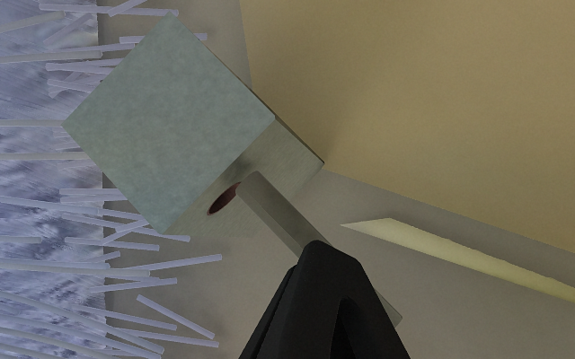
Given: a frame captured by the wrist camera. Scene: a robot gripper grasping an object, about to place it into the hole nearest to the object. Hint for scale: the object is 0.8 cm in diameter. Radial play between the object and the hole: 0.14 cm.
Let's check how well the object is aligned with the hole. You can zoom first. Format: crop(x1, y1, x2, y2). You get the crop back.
crop(160, 100, 320, 260)
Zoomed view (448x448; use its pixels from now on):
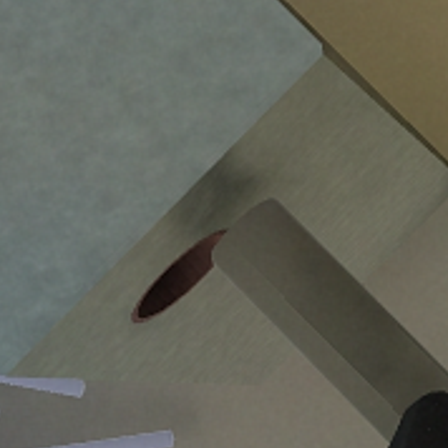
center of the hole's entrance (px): (182, 276)
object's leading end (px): (242, 228)
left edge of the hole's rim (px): (138, 317)
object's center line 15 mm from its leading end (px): (360, 348)
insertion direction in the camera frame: [-0.69, -0.70, 0.20]
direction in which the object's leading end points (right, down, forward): [-0.70, -0.70, 0.18]
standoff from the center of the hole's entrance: 2 mm
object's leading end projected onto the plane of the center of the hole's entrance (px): (227, 212)
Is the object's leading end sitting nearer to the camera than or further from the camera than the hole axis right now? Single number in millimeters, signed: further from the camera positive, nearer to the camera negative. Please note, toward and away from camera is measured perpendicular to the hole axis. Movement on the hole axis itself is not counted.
-6
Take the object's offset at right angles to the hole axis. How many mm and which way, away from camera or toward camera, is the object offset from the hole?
6 mm toward the camera.
